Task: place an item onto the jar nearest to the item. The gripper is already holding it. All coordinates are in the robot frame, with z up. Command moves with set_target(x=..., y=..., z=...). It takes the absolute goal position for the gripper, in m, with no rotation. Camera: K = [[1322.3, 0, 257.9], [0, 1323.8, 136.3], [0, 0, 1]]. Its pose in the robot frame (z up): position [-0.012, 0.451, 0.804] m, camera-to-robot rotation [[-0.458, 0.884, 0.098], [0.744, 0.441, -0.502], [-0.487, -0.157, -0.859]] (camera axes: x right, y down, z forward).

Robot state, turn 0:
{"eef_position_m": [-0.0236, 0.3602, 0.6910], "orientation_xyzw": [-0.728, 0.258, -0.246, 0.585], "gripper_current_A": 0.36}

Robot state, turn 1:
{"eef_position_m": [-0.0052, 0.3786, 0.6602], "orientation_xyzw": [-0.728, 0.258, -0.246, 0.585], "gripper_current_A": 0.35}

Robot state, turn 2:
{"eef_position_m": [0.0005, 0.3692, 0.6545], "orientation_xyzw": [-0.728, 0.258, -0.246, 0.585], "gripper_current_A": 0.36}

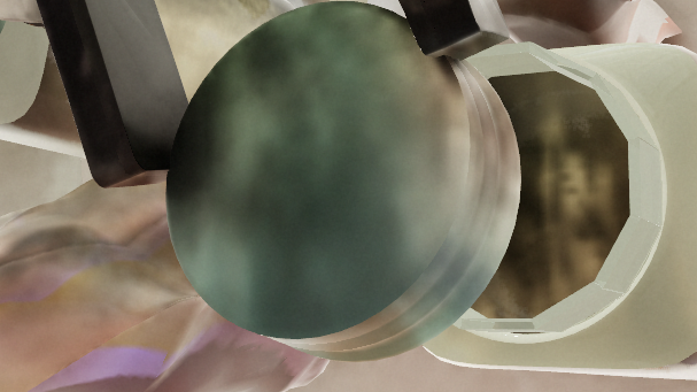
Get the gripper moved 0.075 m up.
set_target(x=0.0005, y=0.3692, z=0.7295)
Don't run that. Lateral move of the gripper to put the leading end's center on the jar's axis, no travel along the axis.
set_target(x=-0.0088, y=0.3823, z=0.6545)
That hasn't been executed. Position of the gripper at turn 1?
[-0.0052, 0.3786, 0.6602]
